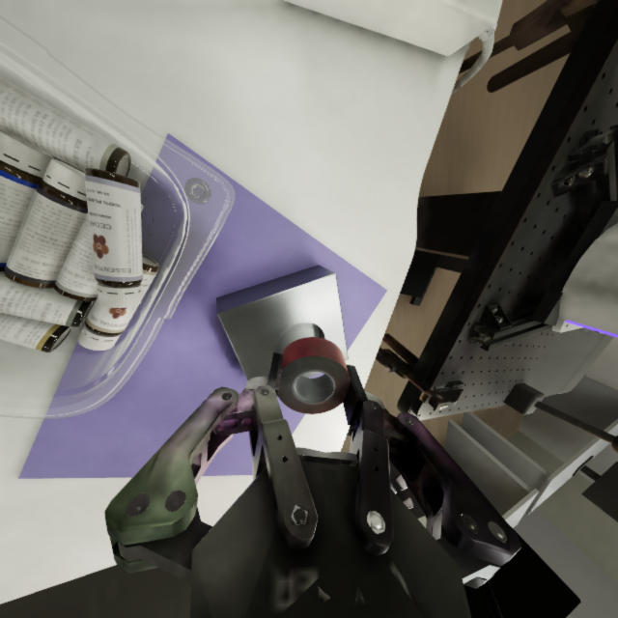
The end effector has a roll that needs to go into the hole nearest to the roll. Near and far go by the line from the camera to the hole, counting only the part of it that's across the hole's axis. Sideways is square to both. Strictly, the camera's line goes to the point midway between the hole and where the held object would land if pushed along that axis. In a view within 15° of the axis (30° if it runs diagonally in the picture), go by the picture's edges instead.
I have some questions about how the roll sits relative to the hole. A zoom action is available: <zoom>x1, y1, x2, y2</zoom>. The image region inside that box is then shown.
<zoom>220, 290, 390, 460</zoom>
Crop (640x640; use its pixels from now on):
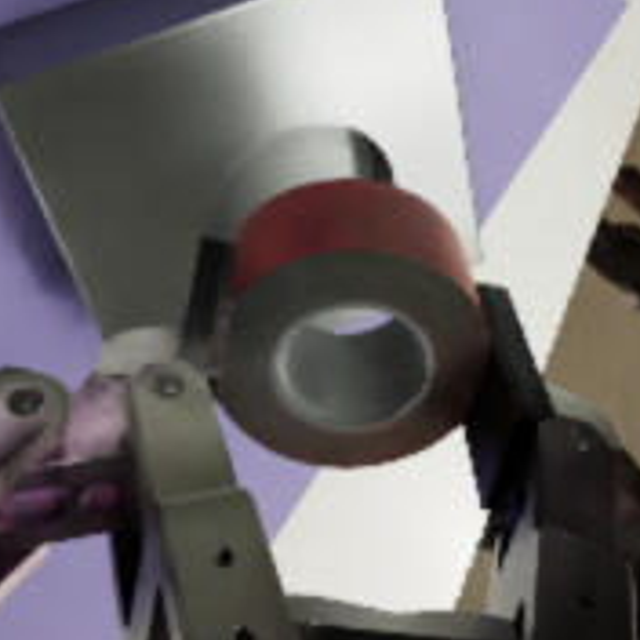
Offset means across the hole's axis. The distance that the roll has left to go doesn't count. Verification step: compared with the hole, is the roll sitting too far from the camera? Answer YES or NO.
NO
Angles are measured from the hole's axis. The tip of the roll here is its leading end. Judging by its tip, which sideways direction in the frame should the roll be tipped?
Left
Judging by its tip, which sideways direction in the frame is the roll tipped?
Right
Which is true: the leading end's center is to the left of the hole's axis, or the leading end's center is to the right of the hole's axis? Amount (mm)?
1.2 mm left
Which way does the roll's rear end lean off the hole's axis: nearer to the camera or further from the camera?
nearer
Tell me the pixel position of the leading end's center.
[344, 283]
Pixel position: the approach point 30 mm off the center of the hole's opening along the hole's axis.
[349, 280]
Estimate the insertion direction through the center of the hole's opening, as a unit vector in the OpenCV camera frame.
[-0.38, -0.37, 0.85]
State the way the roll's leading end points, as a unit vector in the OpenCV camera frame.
[-0.04, -0.40, 0.92]
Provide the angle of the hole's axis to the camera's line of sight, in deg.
38
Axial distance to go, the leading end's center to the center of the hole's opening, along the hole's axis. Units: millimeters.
43.0 mm
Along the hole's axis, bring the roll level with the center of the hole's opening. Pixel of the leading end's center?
[279, 182]
